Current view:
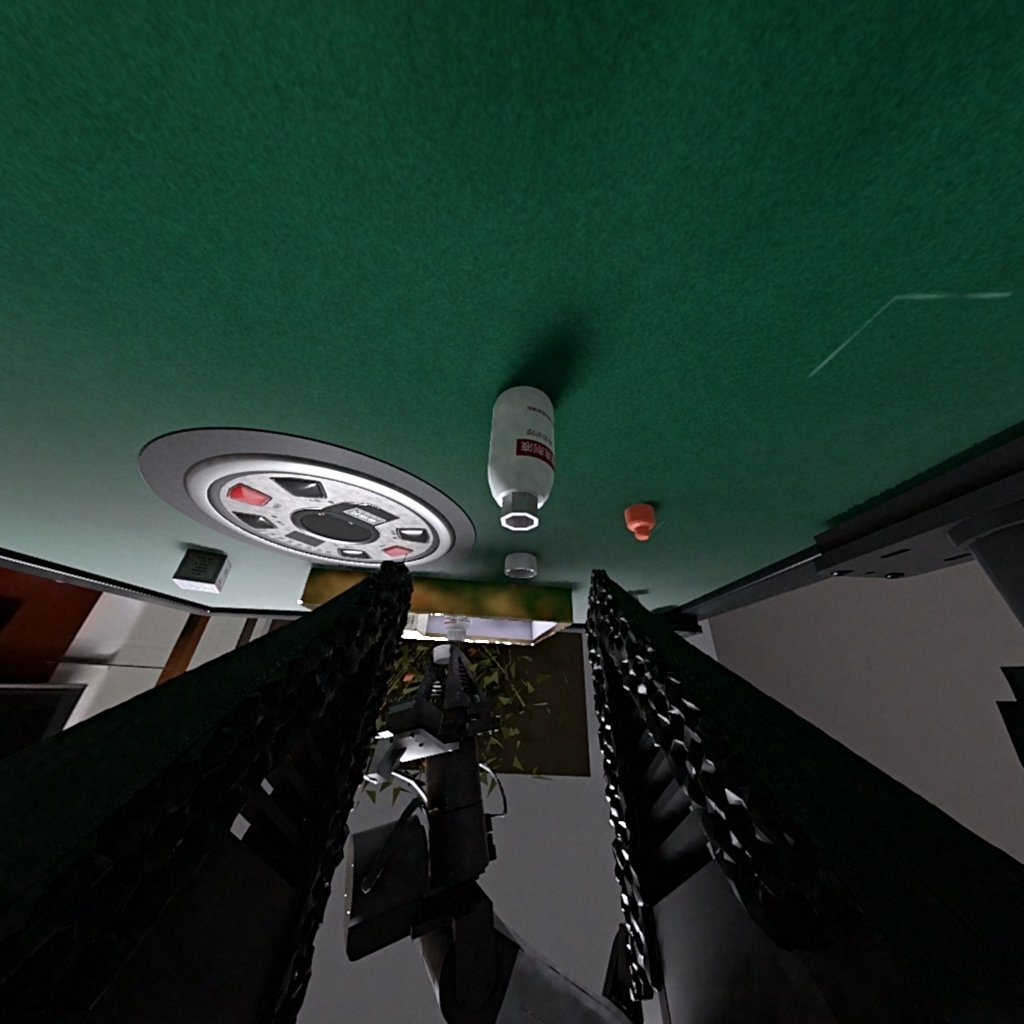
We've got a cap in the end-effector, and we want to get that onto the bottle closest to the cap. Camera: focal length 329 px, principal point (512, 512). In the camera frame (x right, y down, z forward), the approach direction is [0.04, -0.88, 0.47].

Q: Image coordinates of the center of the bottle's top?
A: (455, 641)

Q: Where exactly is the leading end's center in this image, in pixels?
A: (445, 648)

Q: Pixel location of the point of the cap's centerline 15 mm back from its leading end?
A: (445, 660)

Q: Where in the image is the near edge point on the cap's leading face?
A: (445, 644)

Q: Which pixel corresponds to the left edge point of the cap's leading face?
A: (433, 649)

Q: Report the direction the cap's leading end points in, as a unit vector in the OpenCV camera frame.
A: [-0.14, -0.77, 0.62]

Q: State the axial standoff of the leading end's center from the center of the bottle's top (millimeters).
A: 9 mm

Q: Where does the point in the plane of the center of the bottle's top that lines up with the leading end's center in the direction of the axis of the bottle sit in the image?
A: (446, 641)

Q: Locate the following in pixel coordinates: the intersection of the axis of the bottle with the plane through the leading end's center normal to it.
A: (455, 648)

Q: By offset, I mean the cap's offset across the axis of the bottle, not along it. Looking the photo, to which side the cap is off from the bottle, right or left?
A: Left

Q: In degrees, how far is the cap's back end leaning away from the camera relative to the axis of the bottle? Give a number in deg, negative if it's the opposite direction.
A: -13

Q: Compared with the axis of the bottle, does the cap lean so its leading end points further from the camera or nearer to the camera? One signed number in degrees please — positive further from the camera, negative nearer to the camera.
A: 13

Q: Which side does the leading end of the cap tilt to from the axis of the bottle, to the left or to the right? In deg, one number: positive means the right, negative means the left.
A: -8
